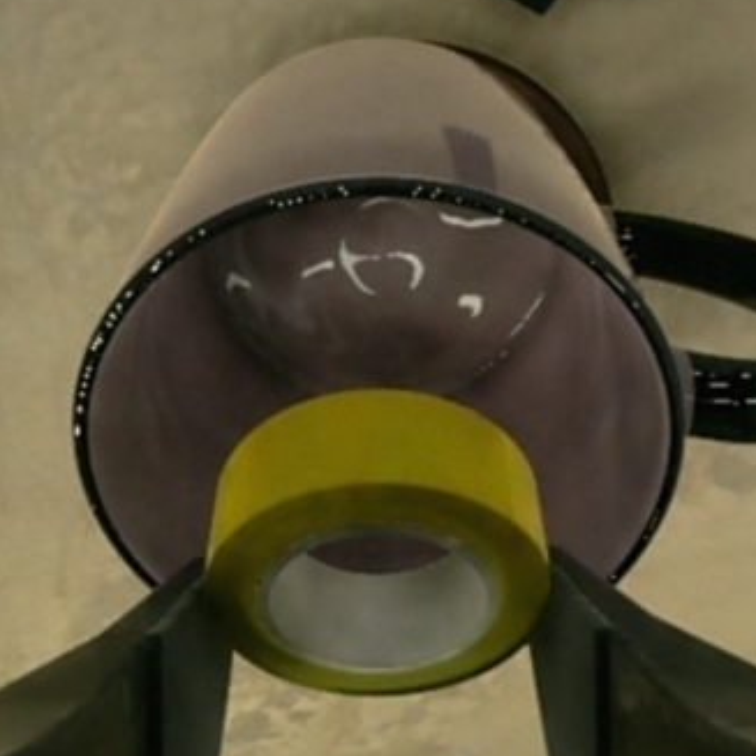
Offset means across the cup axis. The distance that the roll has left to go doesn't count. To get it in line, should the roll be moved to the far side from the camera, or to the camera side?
To the camera side, 3.5 mm.

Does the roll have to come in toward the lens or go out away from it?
in

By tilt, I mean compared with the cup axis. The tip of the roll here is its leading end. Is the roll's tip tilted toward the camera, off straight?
Yes.
